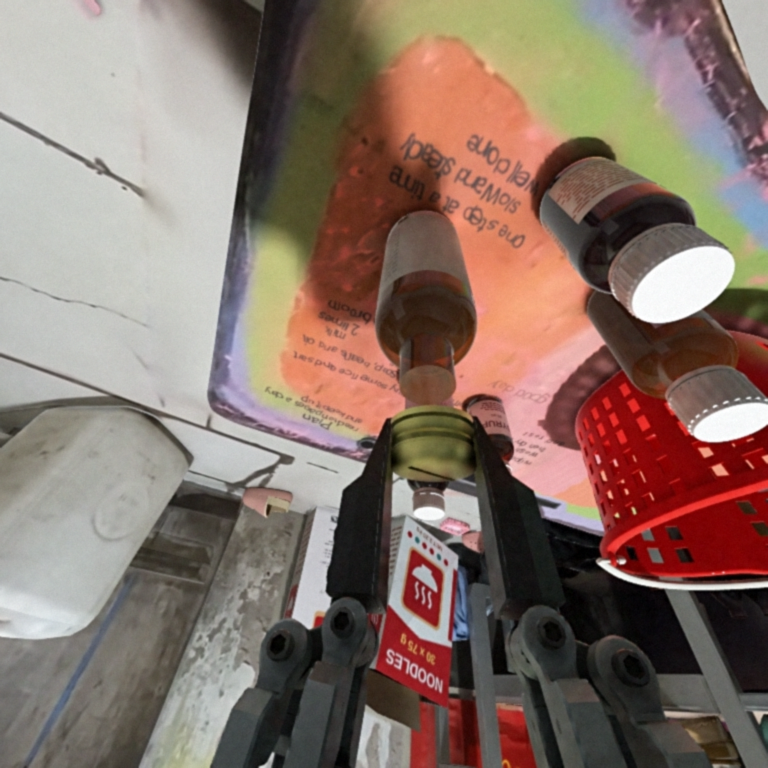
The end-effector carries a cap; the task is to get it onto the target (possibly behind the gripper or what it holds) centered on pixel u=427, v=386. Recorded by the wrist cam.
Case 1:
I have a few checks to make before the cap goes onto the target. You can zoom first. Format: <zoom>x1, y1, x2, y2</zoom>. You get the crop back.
<zoom>300, 330, 500, 530</zoom>
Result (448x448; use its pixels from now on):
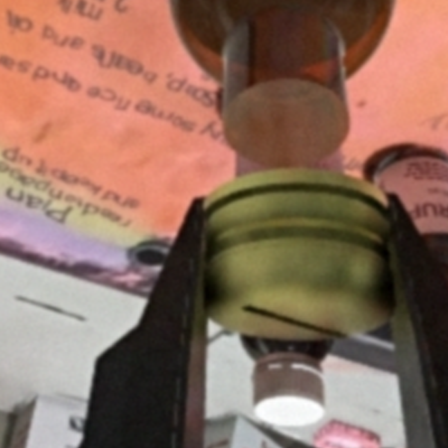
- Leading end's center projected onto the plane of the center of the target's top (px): (291, 144)
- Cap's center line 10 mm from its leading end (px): (295, 264)
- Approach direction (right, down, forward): [0.07, -0.71, 0.70]

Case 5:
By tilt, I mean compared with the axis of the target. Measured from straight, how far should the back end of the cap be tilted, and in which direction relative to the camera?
14°, toward the camera
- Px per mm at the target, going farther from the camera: 4.0

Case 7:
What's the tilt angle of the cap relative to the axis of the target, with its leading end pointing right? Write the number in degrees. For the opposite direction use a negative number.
1
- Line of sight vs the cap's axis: 66°
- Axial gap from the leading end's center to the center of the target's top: 14.0 mm
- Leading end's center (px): (294, 206)

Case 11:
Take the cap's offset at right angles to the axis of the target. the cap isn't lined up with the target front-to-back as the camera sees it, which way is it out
back, away from the camera

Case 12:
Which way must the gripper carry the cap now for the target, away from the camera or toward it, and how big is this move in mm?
Toward the camera, 4.8 mm.
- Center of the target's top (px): (285, 126)
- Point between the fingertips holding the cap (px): (293, 201)
